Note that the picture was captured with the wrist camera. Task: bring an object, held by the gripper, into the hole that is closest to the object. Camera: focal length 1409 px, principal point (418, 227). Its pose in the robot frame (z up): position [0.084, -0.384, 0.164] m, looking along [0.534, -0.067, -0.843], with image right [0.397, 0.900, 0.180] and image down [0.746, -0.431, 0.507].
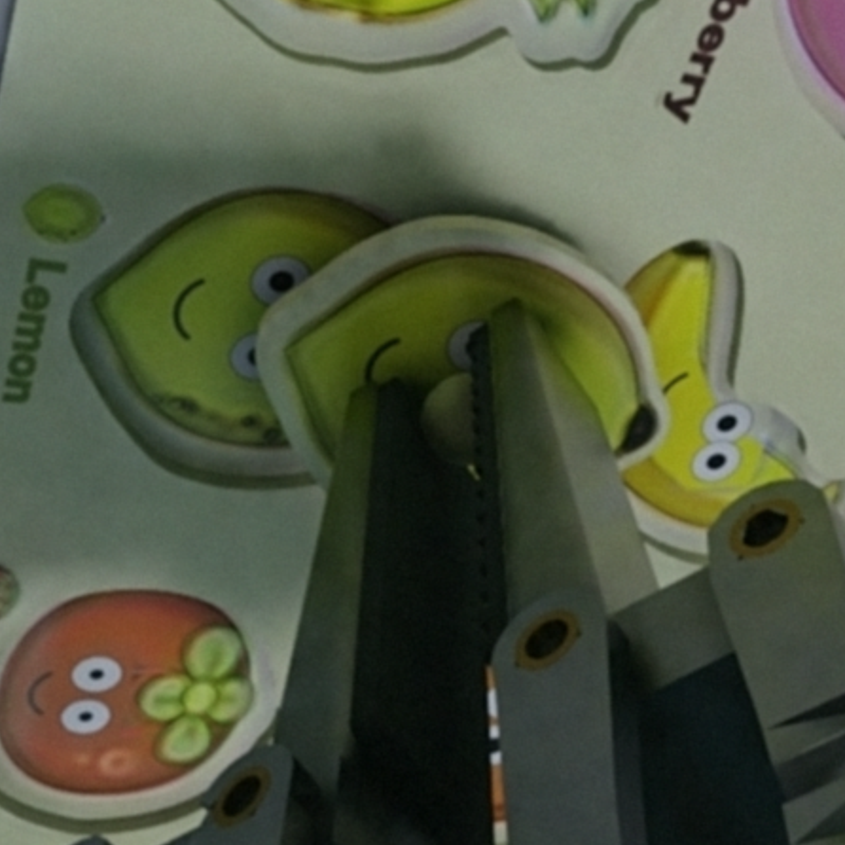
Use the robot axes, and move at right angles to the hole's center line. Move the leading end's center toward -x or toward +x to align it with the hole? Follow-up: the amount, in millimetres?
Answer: 10.3 mm -x

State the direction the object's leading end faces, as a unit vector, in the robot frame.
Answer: [0.10, 0.10, -0.99]

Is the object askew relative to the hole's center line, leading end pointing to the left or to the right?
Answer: Right

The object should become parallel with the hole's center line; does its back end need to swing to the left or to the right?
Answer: Right

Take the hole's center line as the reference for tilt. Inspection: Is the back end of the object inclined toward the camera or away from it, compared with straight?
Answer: The back end is inclined 4° toward the camera.

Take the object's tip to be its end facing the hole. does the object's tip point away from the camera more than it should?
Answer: yes

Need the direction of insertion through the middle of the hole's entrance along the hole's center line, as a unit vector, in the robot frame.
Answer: [0.00, 0.00, -1.00]

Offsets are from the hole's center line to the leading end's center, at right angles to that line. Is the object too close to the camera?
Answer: No.

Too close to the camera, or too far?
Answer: Too far.

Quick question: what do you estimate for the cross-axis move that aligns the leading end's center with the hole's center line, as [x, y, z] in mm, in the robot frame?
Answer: [-10.3, -20.7, 0.0]
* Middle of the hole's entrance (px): (287, 349)
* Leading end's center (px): (465, 378)
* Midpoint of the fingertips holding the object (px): (475, 416)
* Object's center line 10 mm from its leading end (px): (471, 421)
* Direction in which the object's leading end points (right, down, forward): [-0.04, -0.47, 0.88]
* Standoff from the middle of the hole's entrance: 9.4 mm
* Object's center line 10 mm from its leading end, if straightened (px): (481, 424)
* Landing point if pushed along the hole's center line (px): (451, 338)
